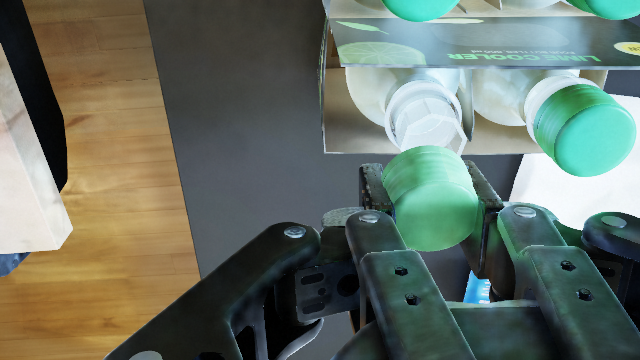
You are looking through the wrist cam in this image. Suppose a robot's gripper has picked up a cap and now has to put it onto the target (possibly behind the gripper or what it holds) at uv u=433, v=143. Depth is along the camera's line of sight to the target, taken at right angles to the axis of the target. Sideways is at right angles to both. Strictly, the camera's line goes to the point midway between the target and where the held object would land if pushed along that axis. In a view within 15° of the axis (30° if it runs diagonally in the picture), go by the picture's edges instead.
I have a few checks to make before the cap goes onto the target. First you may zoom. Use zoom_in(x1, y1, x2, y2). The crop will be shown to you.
zoom_in(340, 90, 510, 260)
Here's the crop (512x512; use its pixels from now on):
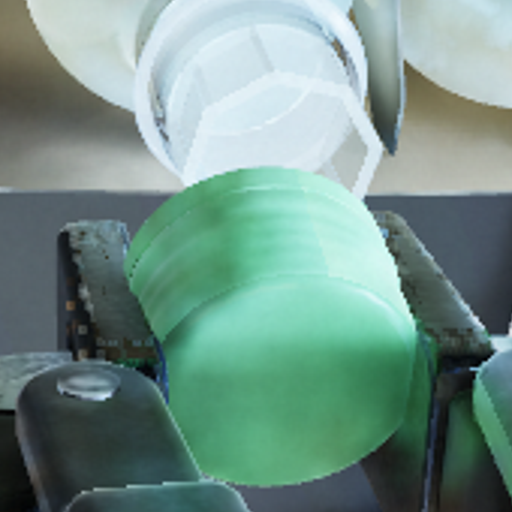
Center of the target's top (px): (281, 162)
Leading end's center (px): (251, 277)
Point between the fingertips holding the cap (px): (223, 303)
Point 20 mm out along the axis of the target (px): (322, 255)
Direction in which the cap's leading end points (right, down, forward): [-0.01, -0.58, 0.81]
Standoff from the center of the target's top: 0.013 m
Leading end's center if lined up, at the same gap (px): (306, 219)
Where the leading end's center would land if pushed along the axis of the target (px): (230, 217)
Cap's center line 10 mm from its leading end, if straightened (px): (270, 329)
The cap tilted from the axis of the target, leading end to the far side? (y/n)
No
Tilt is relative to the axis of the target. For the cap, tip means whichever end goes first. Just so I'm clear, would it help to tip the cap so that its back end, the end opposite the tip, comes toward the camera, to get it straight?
Yes
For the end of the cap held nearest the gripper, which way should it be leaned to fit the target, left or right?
right
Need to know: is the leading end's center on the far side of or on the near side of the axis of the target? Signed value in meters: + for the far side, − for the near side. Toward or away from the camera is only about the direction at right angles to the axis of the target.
0.004
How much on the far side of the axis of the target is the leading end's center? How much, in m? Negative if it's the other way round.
0.004
